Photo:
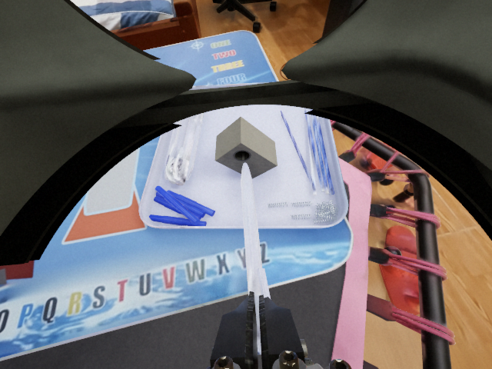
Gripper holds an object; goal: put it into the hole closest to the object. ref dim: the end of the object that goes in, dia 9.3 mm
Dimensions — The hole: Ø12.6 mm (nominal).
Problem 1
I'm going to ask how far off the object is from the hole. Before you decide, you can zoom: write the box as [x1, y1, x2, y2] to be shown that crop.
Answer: [200, 110, 300, 210]
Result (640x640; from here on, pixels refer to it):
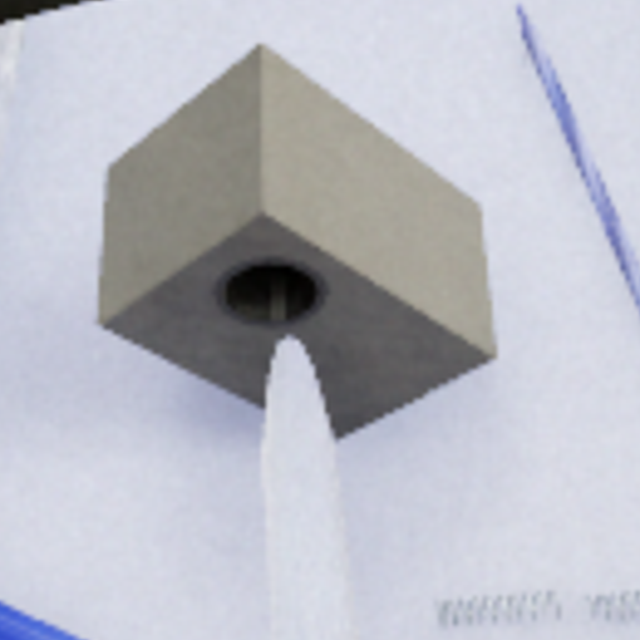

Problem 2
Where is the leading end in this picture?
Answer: [289, 345]

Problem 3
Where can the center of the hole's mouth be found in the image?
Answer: [270, 293]

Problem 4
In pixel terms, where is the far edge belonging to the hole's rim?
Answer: [271, 321]

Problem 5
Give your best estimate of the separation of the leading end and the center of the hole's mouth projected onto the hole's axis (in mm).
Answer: 5.7

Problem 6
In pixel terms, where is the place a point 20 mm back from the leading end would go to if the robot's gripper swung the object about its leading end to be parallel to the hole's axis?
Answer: [292, 474]

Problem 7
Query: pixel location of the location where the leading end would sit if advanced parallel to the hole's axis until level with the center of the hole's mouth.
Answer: [288, 311]

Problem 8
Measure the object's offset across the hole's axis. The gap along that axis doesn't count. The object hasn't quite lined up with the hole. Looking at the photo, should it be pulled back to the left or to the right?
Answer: It should be pulled back to the left.

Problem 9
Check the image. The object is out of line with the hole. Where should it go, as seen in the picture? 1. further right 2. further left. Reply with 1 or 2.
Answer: 2

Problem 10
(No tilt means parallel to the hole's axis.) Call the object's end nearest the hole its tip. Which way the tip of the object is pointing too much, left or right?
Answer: It points too much to the left.

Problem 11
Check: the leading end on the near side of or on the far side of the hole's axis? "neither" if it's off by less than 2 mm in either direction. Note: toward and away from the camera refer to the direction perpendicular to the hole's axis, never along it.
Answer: far side

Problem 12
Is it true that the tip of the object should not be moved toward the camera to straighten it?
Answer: No

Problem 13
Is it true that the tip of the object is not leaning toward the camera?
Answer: Yes
